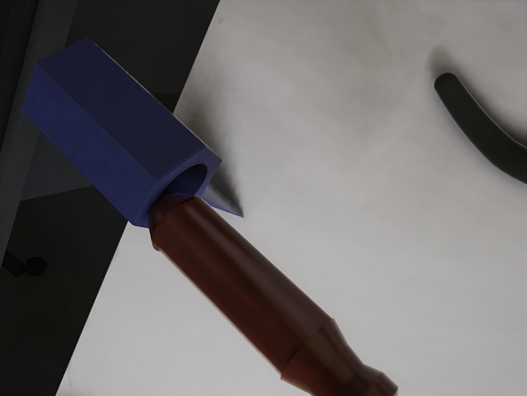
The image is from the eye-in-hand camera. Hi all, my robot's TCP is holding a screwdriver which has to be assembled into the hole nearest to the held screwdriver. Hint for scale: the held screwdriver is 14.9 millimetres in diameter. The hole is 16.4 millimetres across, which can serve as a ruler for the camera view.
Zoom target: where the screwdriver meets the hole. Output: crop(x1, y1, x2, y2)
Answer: crop(50, 120, 310, 380)
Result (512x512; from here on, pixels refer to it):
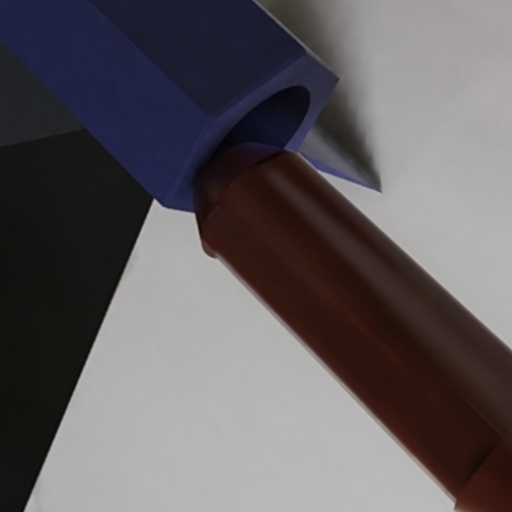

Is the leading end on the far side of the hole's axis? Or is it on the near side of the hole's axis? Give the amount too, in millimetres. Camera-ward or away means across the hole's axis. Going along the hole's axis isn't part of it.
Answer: Near side, 3 mm

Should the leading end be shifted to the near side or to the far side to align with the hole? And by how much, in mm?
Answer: Far side, 3 mm

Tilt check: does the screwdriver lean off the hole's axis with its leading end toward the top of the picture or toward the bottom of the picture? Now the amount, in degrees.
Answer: Down, 1°

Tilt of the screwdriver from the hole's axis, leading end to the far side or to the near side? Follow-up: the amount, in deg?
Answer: Far side, 11°

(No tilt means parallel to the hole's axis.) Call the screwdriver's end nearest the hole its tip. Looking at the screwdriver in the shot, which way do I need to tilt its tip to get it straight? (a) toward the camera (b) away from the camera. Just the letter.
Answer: a
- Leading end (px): (224, 173)
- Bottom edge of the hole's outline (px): (207, 191)
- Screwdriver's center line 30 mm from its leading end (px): (411, 355)
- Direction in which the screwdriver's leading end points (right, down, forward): [-0.70, -0.59, 0.40]
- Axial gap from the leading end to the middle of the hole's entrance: 1 mm
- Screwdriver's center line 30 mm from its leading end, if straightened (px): (416, 364)
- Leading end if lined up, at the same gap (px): (264, 145)
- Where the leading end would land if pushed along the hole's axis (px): (218, 167)
